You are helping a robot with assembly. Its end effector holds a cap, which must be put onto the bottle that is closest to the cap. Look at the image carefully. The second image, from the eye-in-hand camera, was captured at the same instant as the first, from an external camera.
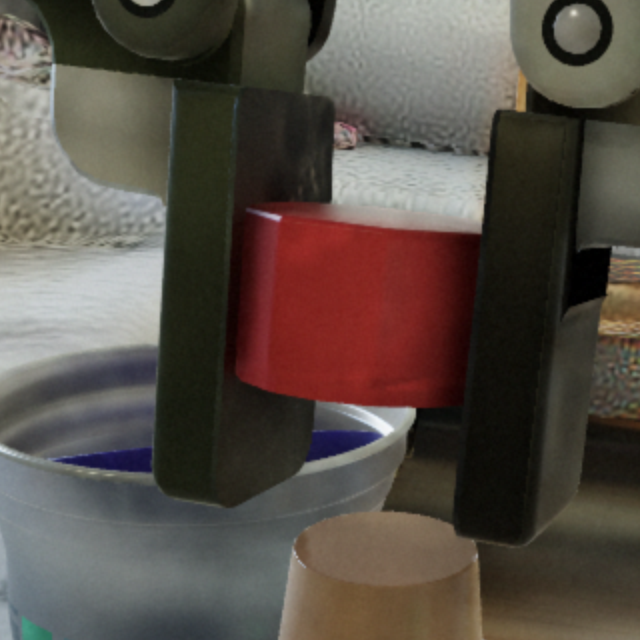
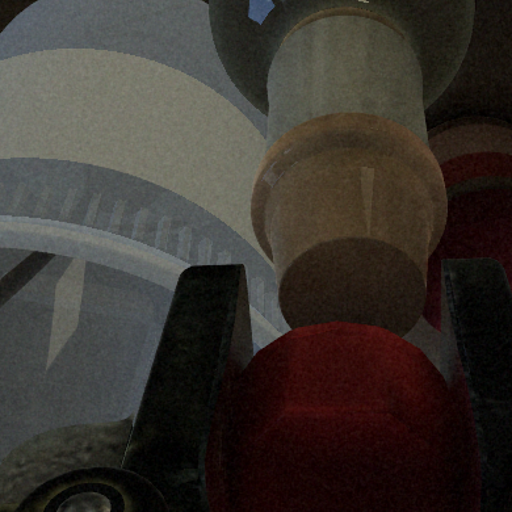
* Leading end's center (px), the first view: (368, 380)
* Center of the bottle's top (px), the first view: (386, 546)
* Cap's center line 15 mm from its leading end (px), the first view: (382, 217)
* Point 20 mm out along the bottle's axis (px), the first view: (396, 348)
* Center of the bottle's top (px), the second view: (352, 297)
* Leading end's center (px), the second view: (341, 417)
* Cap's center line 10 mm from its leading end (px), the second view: (341, 478)
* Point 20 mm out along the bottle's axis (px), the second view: (357, 417)
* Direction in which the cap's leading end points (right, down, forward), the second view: [0.00, -0.41, 0.91]
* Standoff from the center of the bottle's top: 17.3 mm
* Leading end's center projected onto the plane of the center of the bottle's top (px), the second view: (339, 315)
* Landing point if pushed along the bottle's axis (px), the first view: (360, 553)

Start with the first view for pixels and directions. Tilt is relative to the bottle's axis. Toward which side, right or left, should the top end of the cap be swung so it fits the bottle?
left

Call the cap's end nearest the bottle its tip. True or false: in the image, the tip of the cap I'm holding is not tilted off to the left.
False

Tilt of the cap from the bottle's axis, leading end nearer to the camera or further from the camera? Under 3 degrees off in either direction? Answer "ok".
Nearer

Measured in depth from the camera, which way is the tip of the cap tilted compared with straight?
Toward the camera

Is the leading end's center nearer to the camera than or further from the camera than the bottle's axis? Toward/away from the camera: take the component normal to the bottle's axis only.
Nearer

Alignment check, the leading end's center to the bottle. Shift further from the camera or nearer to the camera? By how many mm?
Further, 1.8 mm

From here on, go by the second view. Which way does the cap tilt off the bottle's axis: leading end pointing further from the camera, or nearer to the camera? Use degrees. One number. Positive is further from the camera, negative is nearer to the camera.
8

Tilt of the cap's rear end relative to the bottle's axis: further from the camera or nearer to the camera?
Nearer
